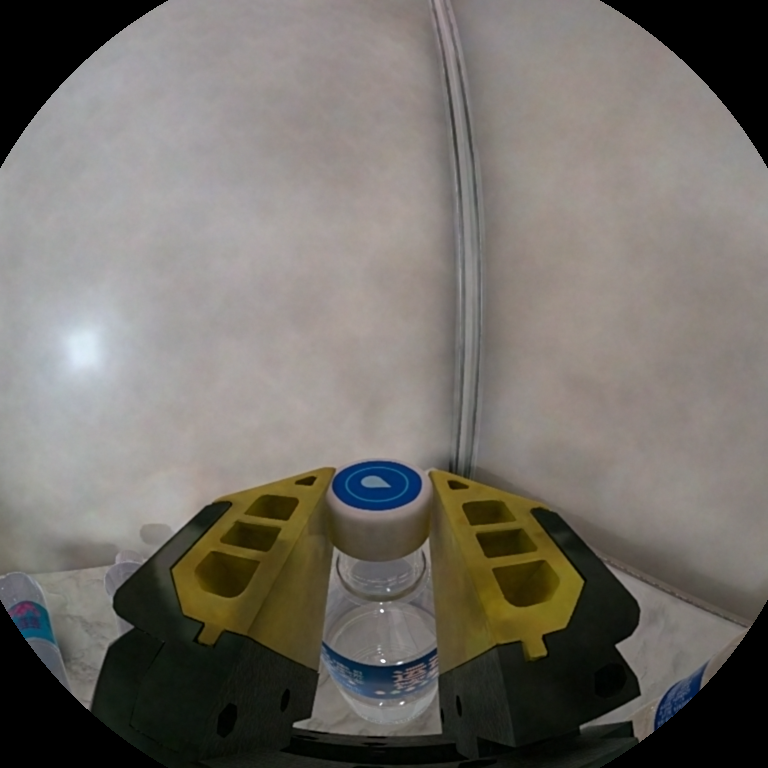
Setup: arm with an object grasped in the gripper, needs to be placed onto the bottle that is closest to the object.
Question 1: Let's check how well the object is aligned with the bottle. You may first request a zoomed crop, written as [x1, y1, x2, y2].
[340, 440, 490, 590]
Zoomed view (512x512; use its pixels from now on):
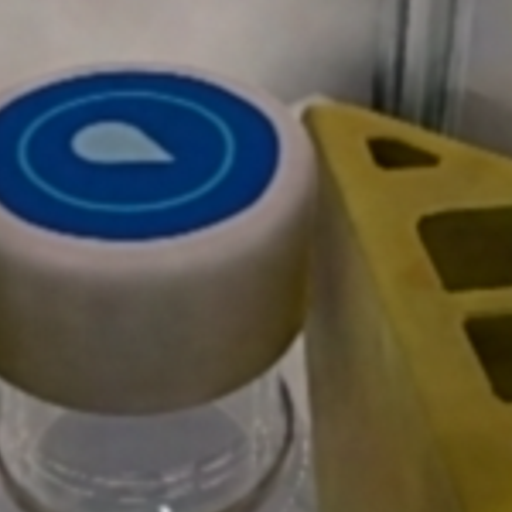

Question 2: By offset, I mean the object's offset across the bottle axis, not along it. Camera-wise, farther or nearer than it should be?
Nearer

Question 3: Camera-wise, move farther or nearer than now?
Farther

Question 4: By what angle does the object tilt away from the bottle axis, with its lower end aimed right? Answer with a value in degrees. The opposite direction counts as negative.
-0.9

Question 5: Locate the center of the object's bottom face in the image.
(131, 287)

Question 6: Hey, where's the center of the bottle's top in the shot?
(134, 319)

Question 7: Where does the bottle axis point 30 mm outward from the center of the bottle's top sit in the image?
(119, 39)

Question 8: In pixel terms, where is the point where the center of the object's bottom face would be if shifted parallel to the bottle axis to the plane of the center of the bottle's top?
(133, 333)

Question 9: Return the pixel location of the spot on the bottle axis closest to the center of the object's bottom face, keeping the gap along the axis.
(131, 273)

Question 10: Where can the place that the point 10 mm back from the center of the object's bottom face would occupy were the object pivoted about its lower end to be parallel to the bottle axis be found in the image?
(126, 199)
